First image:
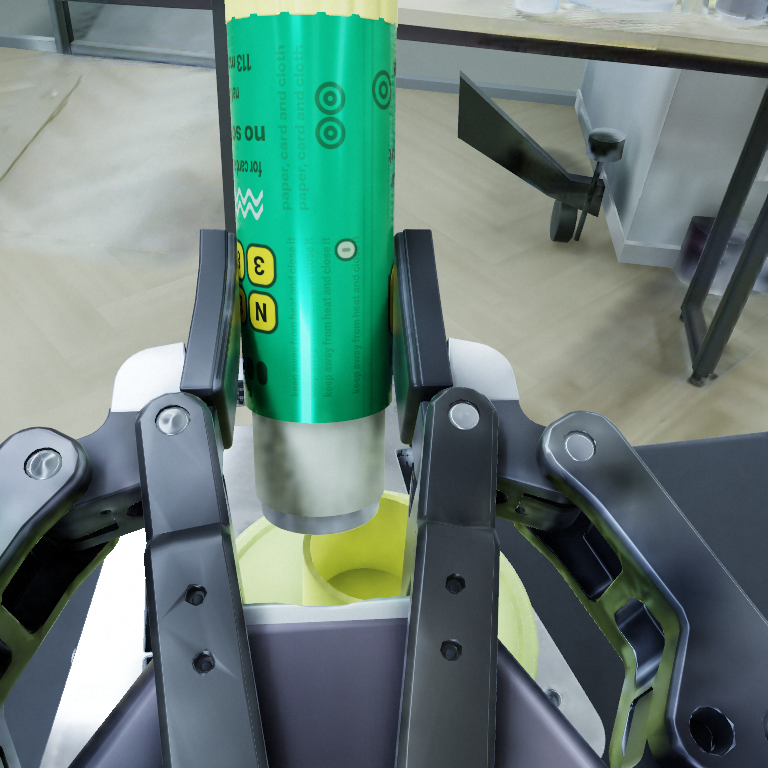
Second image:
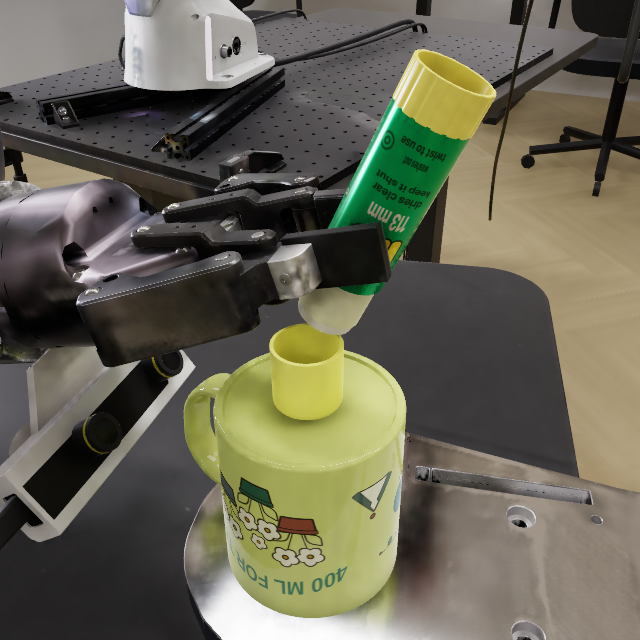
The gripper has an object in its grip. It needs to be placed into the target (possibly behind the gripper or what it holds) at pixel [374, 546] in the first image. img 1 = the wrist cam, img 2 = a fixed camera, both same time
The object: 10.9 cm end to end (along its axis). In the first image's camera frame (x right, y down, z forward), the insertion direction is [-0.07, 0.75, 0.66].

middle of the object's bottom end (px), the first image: [320, 508]
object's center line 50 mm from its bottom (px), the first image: [316, 274]
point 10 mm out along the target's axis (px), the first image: [377, 516]
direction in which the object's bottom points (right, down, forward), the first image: [-0.01, 0.95, 0.30]
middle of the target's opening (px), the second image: [306, 343]
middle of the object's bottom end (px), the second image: [324, 314]
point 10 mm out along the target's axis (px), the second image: [306, 323]
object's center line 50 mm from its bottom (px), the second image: [376, 219]
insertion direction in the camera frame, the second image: [0.01, 0.84, 0.55]
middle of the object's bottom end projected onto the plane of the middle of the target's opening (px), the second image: [324, 330]
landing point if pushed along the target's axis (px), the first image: [320, 531]
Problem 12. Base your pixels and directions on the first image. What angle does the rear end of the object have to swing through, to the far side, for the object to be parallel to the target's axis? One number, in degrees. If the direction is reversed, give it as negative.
-24
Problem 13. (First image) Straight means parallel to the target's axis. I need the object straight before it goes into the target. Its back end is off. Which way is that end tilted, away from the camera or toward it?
Away from the camera.
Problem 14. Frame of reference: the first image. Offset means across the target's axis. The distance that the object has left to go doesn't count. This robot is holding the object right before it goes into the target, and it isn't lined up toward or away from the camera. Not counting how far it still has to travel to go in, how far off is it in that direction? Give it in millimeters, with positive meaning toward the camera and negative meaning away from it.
-3 mm
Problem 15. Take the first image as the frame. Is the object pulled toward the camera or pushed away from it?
pushed
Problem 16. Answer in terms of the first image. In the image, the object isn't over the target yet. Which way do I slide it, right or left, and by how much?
Right, 12 mm
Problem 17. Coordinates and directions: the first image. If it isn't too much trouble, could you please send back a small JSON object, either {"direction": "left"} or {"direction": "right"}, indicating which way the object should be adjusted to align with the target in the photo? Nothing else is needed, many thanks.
{"direction": "right"}
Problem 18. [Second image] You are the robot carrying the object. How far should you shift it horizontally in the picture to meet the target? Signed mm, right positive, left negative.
-8 mm
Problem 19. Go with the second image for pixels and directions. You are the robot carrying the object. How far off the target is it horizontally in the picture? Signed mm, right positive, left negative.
+8 mm
